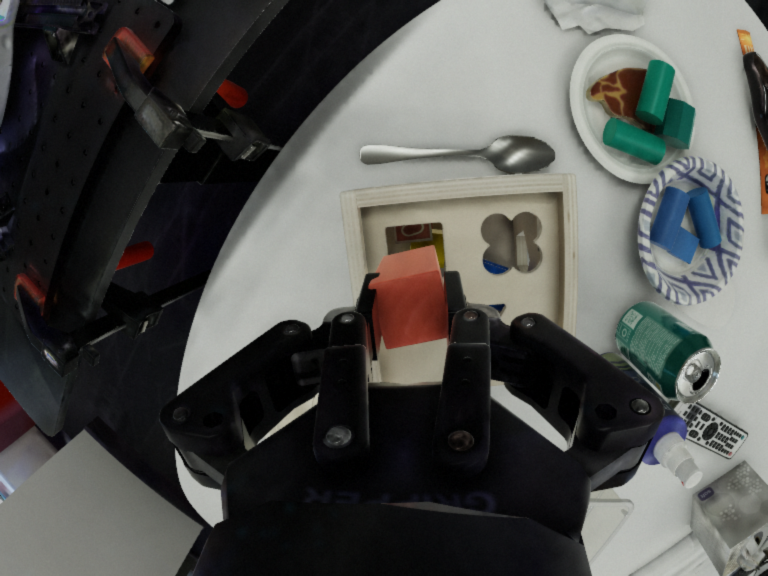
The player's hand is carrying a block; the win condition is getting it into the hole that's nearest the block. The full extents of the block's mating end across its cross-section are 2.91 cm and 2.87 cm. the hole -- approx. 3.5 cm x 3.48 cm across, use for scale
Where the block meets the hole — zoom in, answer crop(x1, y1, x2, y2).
crop(340, 170, 510, 340)
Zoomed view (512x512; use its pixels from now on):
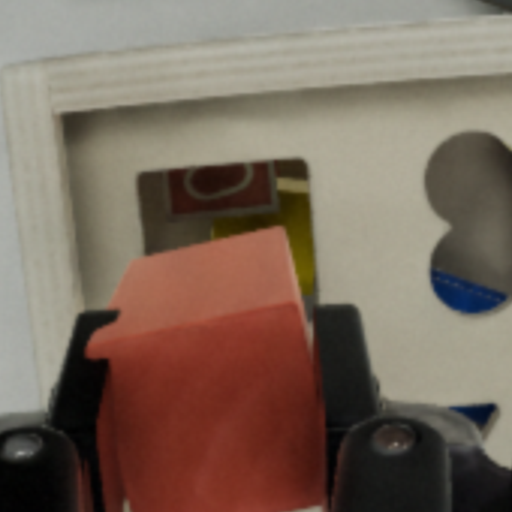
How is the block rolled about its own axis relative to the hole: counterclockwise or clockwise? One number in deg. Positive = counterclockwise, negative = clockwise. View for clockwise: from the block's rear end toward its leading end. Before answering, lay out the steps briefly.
Across its leading end, its midline runs from (148, 335) to (302, 300)
Matched to the hole, that would run from (146, 324) to (304, 311)
So it's rolled about 9° counterclockwise
Answer: 9
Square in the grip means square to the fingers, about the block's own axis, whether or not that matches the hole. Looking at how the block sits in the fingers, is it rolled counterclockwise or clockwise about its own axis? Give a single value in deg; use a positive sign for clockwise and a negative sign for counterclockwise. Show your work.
Across its leading end, its midline runs from (148, 335) to (302, 300)
Square in the fingers, that would run from (146, 320) to (304, 315)
So it's rolled about 11° counterclockwise
Answer: -11
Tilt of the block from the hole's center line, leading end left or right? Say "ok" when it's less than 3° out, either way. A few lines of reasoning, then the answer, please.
Leading end at (225, 317)
50 mm back along its center line: (215, 403)
If it were straight, that would be at (225, 402)
The difference has a component of 9.4 px left
At about 7.11 px/mm, that's 9.4 / 7.11 = 1.3 mm
Its rear end leans asin(1.3 / 50) = 1° that way, so its leading end points right
Answer: ok
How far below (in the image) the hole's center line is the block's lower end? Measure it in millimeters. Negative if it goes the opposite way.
7.6
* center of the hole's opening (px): (229, 250)
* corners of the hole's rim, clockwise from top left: (134, 172), (307, 156), (321, 326), (152, 340)
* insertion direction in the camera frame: [0.08, -0.27, 0.96]
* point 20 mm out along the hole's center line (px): (229, 269)
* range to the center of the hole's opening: 23.9 cm
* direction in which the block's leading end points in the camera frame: [0.10, -0.27, 0.96]
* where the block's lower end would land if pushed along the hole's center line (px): (225, 286)
